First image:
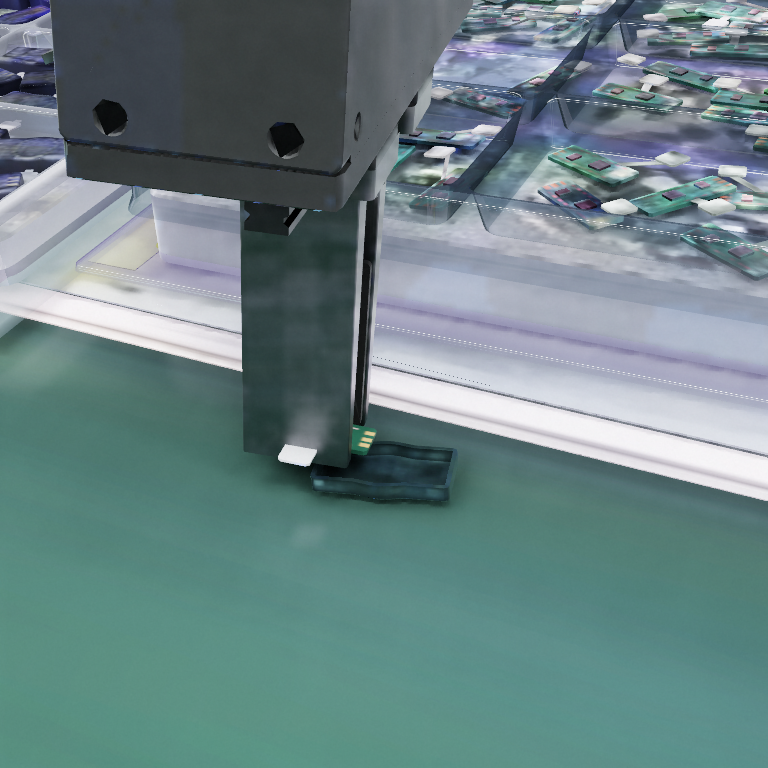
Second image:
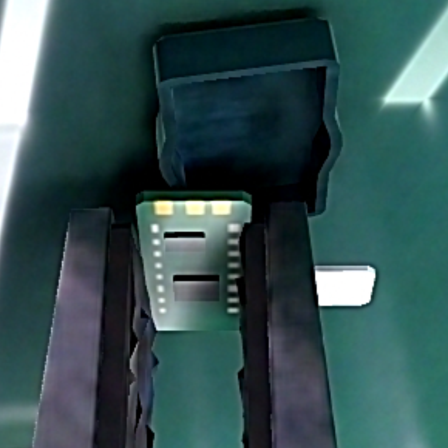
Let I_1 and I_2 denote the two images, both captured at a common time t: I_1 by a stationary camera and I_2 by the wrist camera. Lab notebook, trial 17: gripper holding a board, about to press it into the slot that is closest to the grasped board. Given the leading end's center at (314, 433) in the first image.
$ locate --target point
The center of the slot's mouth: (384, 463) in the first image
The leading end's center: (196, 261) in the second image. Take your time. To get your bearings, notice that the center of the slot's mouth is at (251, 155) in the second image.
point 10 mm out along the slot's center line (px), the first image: (381, 429)
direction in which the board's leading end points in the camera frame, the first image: [-0.08, 0.87, 0.49]
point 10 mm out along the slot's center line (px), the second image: (267, 259)
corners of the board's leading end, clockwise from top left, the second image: (135, 190), (251, 190), (246, 320), (150, 320)
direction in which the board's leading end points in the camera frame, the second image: [0.00, -0.73, 0.69]
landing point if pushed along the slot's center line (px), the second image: (193, 238)
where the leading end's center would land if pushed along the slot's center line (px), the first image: (315, 441)

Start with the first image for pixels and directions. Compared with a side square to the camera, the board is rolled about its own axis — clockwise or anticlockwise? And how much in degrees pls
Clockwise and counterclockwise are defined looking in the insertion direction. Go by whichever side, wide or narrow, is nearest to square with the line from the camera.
clockwise, 15 degrees

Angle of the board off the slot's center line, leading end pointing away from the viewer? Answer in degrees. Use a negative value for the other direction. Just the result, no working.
-5

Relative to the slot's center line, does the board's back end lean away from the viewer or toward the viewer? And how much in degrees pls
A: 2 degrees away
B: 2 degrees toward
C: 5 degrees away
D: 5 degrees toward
C

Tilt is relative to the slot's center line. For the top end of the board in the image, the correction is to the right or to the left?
left

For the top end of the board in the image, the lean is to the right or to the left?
right

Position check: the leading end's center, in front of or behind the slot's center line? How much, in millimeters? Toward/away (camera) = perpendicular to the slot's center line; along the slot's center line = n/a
behind, 11 mm

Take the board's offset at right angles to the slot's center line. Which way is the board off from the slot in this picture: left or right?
left

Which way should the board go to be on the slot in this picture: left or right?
right

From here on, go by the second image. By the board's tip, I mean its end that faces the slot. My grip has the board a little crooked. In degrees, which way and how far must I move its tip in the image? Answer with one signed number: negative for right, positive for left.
7°

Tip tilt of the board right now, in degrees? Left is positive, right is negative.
-7°

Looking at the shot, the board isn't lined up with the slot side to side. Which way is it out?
Left

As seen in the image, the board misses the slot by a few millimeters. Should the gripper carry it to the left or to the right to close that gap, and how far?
To the right, 7 mm
